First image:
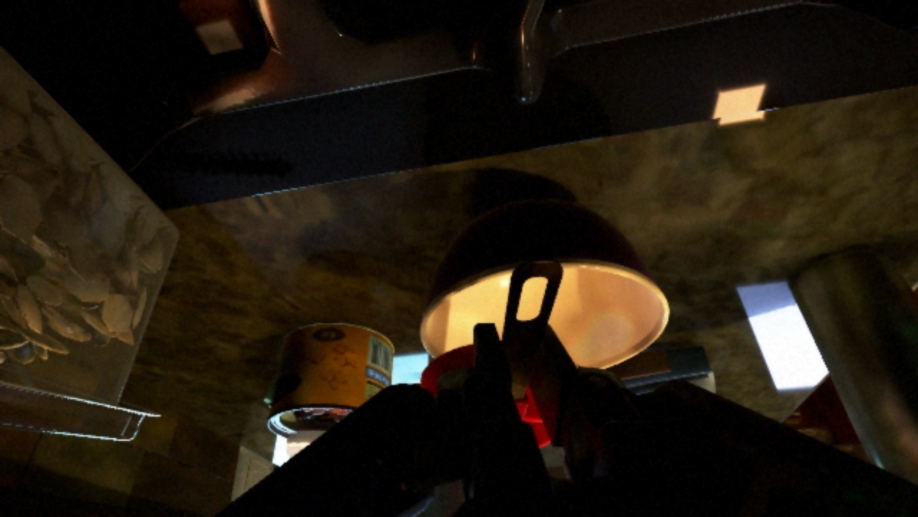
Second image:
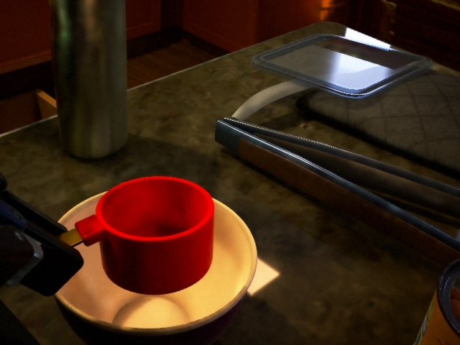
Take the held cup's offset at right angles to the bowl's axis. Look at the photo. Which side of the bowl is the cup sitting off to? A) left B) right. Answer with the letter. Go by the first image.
A
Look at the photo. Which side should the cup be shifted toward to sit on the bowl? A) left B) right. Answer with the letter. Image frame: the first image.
B
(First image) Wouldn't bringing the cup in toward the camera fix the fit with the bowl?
No
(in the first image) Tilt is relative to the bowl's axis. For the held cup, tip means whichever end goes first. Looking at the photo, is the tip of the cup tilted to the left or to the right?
To the left.
